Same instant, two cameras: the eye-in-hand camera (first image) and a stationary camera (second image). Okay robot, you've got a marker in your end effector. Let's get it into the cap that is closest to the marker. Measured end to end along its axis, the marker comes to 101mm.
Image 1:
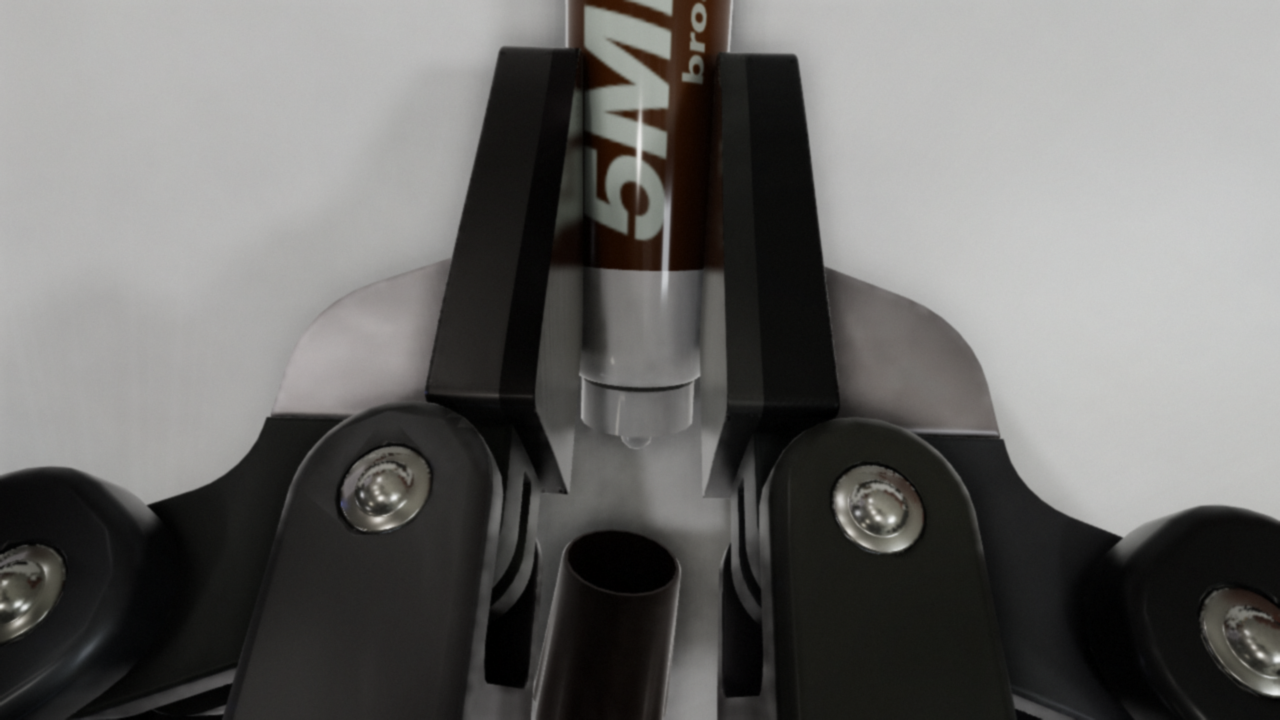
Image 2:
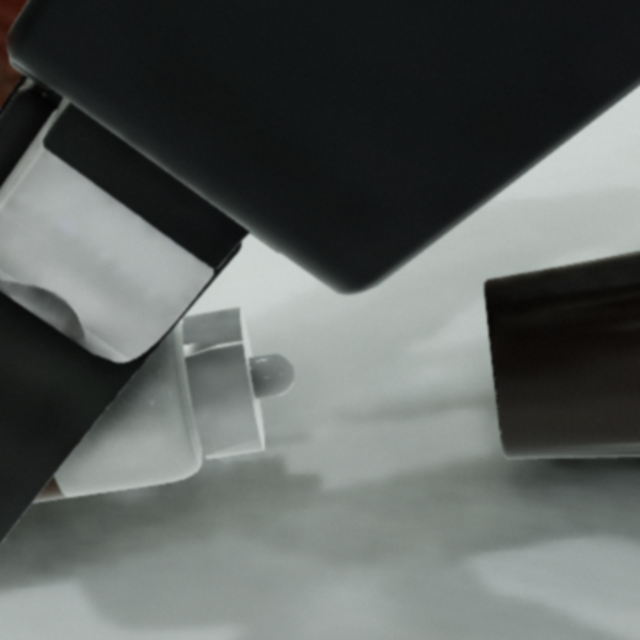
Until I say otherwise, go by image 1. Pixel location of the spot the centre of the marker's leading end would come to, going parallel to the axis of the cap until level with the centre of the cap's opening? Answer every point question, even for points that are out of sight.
(617, 568)
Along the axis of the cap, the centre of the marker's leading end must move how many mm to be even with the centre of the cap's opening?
17 mm
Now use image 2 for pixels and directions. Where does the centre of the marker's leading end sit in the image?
(295, 371)
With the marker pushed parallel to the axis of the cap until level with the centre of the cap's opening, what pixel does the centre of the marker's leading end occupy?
(491, 349)
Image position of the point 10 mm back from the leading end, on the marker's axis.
(186, 388)
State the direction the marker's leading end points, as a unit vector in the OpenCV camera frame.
[0.96, -0.16, -0.23]
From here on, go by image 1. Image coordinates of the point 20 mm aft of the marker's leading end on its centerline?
(640, 284)
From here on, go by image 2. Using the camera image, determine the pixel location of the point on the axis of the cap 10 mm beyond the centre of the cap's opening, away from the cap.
(376, 381)
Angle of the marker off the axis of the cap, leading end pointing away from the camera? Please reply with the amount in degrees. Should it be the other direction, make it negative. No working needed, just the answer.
6
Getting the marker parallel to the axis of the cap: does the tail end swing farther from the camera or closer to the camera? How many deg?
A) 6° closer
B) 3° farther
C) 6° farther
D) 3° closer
C
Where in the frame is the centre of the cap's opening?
(493, 369)
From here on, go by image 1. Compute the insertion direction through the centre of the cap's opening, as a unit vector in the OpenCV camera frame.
[-0.14, 0.96, 0.25]
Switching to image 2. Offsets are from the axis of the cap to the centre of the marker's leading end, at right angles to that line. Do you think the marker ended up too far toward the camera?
Yes
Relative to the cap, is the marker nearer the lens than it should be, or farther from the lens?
Nearer
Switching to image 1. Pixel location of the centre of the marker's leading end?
(636, 447)
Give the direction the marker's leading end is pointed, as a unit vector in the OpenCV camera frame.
[-0.03, 0.97, 0.24]
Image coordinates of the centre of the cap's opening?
(622, 559)
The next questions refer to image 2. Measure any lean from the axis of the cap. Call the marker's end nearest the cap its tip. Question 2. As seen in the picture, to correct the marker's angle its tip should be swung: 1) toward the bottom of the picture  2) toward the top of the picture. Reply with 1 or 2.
1
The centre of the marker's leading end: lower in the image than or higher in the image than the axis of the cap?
higher
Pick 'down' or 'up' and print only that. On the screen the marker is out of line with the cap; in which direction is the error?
up
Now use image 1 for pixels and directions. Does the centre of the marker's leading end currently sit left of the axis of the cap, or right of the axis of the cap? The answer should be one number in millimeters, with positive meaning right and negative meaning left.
0
